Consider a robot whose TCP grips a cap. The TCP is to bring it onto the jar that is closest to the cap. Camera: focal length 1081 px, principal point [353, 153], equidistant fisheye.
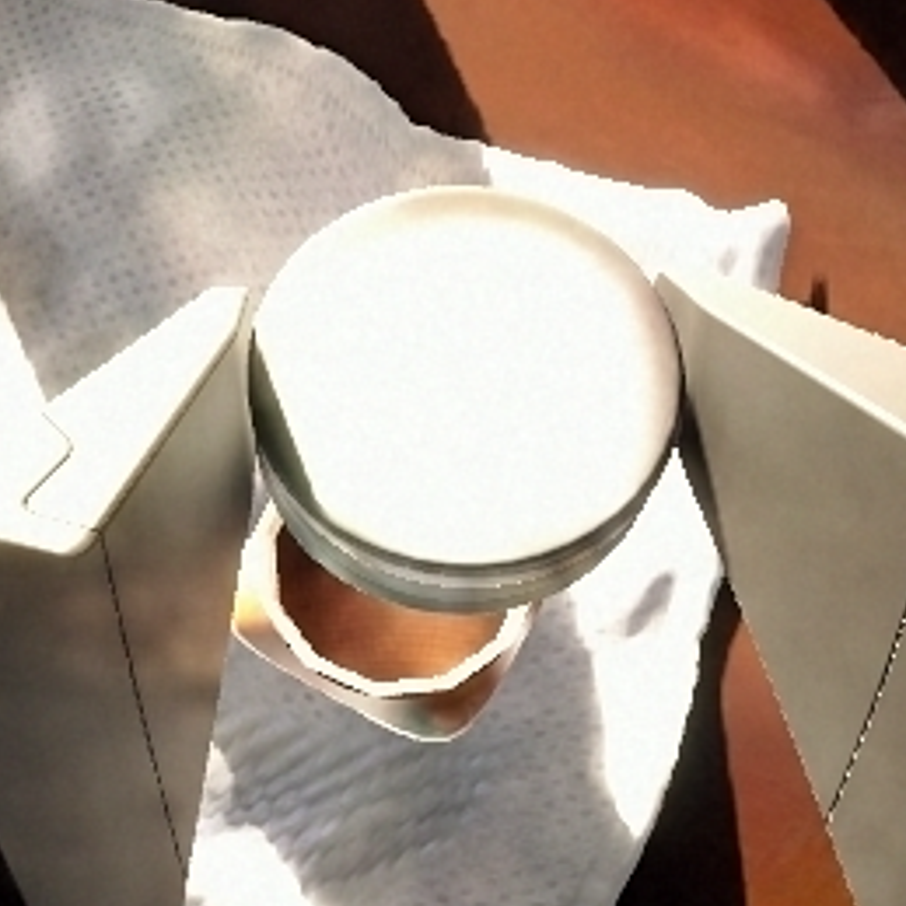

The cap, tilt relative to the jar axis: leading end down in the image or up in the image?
down
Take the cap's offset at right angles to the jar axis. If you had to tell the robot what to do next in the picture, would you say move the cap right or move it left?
I'd say move it left.
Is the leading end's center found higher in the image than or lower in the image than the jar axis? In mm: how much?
higher, 11 mm
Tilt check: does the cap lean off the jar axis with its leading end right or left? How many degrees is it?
left, 1.7 degrees
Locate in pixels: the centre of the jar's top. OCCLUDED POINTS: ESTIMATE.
[398, 553]
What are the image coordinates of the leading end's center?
[459, 418]
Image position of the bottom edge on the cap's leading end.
[468, 616]
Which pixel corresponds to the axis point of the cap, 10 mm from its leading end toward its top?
[467, 374]
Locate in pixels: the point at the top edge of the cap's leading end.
[450, 248]
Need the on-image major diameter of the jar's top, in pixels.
287 px
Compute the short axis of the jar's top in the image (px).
276 px
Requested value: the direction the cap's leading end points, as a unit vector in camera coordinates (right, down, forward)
[0.01, 0.63, 0.78]
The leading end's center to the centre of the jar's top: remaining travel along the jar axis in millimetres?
Can't tell exactly when looking along the axis: probably 24 to 38 mm. A look from the side would help.
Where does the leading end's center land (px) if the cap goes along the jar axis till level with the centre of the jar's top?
[448, 467]
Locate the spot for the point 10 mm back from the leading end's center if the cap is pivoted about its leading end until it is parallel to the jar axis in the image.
[465, 393]
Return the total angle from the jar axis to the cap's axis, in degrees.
11.4 degrees
